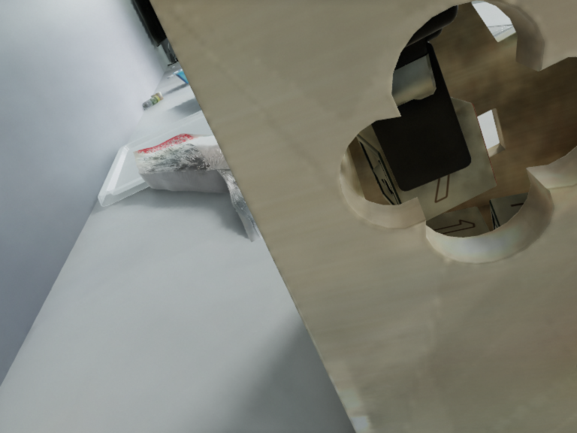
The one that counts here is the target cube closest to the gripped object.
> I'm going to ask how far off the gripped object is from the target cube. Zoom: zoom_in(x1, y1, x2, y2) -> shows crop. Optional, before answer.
zoom_in(397, 140, 577, 320)
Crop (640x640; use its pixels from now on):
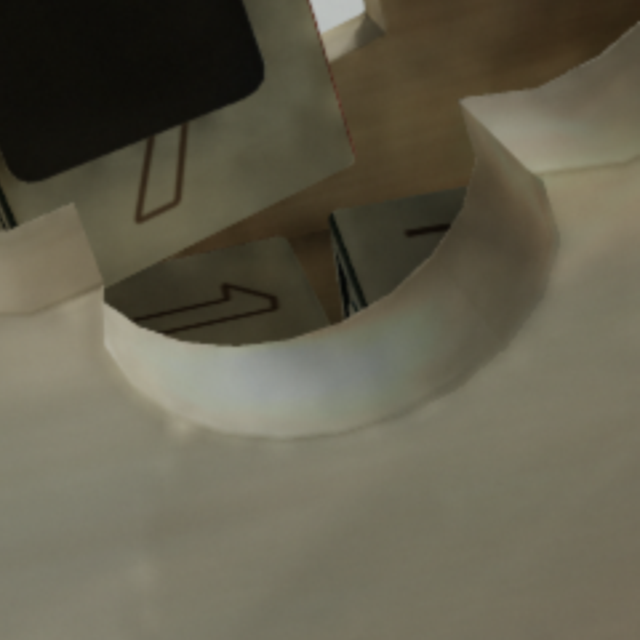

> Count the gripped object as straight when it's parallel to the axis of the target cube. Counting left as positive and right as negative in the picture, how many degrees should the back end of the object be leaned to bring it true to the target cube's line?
-7°

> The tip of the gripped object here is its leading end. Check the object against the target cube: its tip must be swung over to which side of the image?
Left

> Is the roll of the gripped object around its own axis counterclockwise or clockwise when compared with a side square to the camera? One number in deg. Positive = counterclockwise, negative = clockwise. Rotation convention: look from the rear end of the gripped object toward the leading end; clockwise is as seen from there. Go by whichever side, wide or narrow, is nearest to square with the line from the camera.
15

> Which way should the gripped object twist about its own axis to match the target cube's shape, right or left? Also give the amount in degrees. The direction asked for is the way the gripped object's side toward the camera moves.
16 degrees left

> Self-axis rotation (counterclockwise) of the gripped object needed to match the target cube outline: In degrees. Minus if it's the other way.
-16

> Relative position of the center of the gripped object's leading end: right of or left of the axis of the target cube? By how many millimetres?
0.3 mm left
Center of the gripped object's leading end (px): [136, 186]
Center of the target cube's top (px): [172, 333]
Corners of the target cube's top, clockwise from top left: [16, 290], [285, 229], [368, 388], [45, 450]
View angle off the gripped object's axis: 60 degrees
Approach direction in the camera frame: [0.36, 0.82, 0.44]
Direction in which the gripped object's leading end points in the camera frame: [0.47, 0.78, 0.41]
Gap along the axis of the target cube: 18.6 mm
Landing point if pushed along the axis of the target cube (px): [169, 333]
